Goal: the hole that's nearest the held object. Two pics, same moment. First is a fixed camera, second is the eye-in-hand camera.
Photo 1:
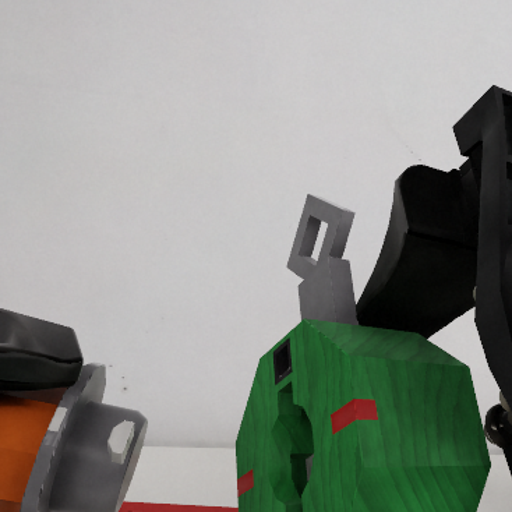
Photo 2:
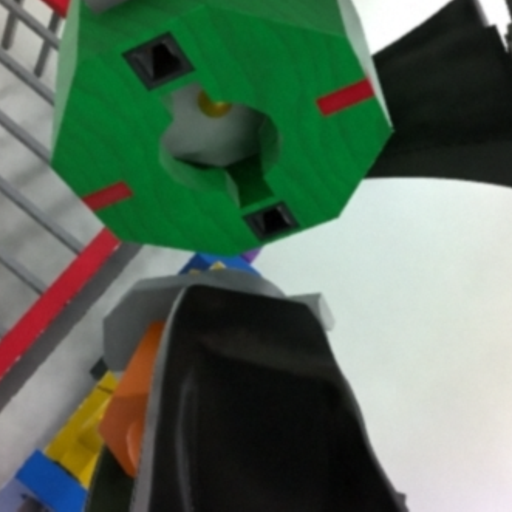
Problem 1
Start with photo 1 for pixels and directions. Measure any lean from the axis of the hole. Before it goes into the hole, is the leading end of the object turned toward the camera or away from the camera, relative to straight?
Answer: toward
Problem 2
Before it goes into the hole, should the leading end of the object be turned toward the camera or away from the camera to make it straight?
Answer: away
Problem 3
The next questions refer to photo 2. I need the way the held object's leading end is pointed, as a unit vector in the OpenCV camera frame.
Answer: [0.34, -0.62, 0.71]
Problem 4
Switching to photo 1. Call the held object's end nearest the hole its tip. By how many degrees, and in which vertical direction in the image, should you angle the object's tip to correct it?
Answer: 12° up
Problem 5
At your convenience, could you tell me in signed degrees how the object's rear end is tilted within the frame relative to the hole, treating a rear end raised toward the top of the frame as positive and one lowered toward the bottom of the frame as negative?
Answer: +12°
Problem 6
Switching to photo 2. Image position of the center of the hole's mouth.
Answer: [220, 149]
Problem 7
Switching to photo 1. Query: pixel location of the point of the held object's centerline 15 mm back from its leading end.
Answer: [62, 452]
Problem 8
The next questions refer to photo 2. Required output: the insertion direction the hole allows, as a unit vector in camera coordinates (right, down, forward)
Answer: [-0.06, -0.76, 0.65]
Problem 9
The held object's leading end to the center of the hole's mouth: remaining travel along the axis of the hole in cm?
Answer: 3.98 cm
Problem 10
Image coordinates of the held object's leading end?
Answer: [241, 311]
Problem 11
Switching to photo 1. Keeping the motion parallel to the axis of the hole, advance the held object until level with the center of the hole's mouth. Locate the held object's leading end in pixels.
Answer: [290, 462]
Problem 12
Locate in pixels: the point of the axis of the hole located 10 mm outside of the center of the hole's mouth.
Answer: [254, 453]
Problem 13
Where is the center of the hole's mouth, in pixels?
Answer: [290, 453]
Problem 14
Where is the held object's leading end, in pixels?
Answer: [132, 465]
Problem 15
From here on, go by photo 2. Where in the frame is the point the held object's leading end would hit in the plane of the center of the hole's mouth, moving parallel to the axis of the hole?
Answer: [223, 156]
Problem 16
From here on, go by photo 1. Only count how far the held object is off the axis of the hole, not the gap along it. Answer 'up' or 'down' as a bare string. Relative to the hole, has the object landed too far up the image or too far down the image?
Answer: down
